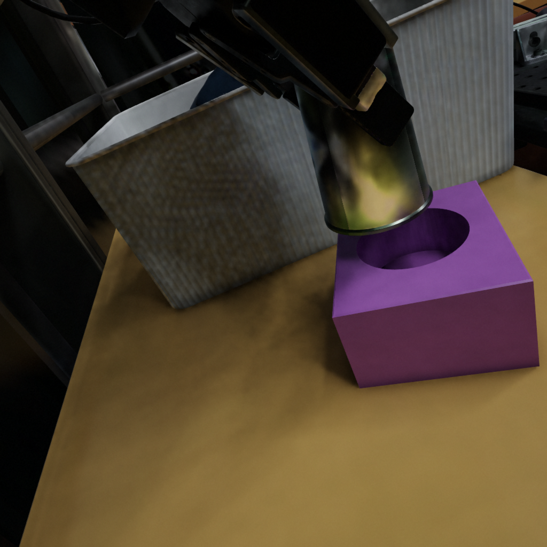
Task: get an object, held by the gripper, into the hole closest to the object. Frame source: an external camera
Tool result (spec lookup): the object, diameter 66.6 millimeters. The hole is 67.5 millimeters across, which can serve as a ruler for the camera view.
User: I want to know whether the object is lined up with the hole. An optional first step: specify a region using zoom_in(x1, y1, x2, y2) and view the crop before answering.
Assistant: zoom_in(267, 80, 547, 360)
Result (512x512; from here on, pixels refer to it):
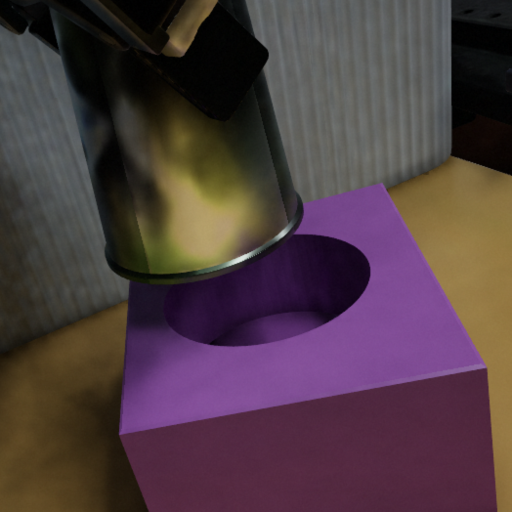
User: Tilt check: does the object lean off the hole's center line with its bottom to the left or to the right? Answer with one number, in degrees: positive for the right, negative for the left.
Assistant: -1
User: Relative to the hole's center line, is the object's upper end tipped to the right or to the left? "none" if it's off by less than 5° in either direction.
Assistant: none
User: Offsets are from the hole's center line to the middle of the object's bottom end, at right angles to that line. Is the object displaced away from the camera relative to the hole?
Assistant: Yes
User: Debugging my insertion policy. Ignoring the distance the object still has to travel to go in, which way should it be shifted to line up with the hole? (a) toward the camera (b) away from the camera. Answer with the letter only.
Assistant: a
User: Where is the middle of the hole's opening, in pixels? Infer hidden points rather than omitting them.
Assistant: x=261, y=286
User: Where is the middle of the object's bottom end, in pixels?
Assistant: x=200, y=229
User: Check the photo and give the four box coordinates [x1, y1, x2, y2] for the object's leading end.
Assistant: [106, 182, 303, 284]
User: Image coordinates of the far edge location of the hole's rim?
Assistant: x=247, y=241
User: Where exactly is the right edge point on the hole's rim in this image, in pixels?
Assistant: x=367, y=258
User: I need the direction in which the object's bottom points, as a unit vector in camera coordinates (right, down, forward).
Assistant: [0.34, 0.79, 0.51]
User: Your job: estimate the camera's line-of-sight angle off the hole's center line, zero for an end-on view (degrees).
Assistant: 59°
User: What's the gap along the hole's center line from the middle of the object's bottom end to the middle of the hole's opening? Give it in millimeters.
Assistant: 21.5 mm
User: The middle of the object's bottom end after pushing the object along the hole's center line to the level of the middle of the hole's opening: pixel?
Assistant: x=214, y=282
